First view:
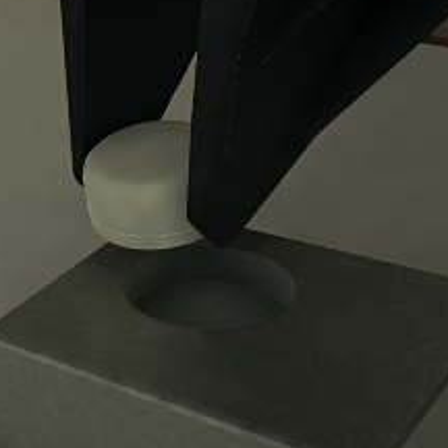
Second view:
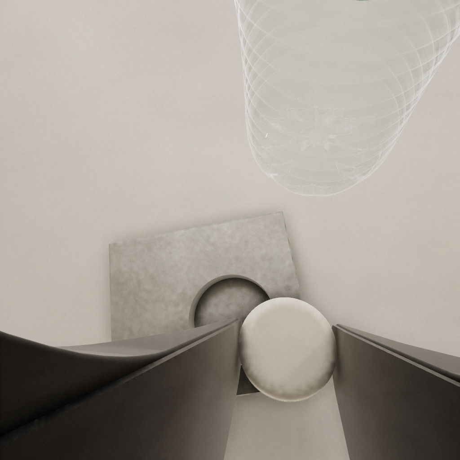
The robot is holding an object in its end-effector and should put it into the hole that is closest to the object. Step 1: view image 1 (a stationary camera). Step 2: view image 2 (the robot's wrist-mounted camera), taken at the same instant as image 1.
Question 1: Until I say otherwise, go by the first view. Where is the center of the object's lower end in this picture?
(162, 206)

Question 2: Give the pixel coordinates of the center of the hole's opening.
(206, 284)

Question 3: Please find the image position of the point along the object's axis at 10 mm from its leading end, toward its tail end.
(153, 163)

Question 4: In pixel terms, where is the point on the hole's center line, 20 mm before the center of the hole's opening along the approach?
(204, 184)

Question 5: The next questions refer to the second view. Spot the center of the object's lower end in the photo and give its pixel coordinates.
(285, 349)

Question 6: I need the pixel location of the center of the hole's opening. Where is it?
(231, 318)

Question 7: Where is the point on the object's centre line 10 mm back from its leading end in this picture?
(286, 344)

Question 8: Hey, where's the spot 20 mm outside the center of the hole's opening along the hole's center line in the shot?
(222, 316)

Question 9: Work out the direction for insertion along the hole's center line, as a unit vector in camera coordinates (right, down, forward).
[0.14, 0.29, 0.95]

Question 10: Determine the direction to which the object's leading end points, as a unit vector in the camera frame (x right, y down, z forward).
[0.13, 0.47, 0.87]

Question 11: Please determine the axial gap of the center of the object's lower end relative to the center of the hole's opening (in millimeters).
6.9

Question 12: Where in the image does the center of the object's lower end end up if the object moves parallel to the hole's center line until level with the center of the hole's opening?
(284, 348)

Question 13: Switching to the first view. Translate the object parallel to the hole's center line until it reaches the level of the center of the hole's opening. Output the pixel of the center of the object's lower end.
(163, 238)

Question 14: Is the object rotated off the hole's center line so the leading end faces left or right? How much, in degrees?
7.3 deg right

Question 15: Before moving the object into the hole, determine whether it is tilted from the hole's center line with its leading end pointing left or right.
right

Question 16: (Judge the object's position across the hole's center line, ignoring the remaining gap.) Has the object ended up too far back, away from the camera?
Yes

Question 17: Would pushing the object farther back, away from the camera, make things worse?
Yes

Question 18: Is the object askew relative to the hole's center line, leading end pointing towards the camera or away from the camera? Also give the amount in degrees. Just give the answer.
8.5 deg away

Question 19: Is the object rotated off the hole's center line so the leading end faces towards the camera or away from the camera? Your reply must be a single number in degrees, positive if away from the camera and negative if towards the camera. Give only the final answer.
8.5

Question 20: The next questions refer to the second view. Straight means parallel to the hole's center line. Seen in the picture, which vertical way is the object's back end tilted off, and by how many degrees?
Up, 11.2°
